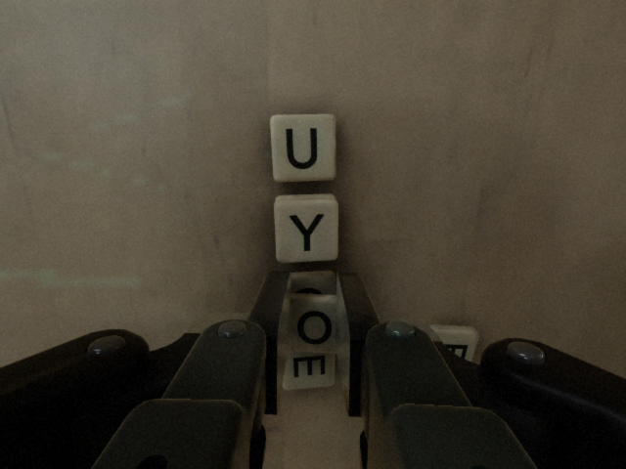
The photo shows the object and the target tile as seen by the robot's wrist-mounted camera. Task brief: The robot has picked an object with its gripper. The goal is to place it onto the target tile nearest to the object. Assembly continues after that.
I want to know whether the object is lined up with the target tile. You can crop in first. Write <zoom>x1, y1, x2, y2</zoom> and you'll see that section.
<zoom>220, 240, 380, 400</zoom>
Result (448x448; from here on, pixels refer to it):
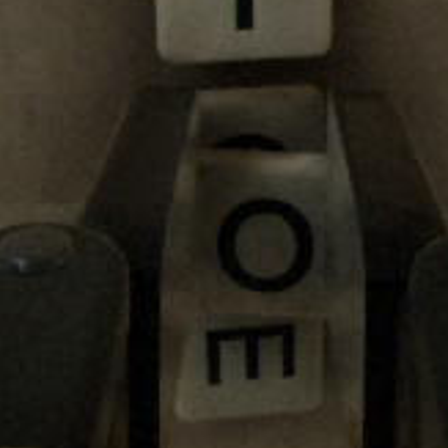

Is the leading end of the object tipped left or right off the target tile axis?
right

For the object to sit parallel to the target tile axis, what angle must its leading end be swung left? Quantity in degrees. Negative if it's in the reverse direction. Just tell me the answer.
+9.5

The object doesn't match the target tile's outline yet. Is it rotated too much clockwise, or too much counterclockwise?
It's rotated too much clockwise.

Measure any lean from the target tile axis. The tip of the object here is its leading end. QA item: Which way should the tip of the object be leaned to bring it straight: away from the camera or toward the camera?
The tip should be leaned 3.2° toward the camera.

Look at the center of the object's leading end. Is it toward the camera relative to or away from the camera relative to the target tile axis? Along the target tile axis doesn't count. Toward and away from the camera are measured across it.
away

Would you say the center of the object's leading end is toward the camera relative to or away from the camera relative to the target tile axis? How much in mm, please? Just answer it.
away, 5.2 mm

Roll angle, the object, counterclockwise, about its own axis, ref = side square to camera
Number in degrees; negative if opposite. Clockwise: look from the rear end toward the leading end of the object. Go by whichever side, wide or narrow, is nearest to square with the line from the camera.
+3.1

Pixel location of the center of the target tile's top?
[247, 175]

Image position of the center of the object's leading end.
[264, 224]

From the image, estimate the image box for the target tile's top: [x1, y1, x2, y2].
[161, 95, 326, 254]

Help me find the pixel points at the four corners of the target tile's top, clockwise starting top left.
[161, 106], [326, 95], [326, 241], [169, 254]

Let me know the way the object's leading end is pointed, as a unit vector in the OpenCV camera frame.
[0.05, -0.24, 0.97]

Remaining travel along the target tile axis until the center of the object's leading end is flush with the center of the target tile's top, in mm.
2.9 mm

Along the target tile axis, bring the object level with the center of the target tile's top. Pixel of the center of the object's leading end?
[261, 212]
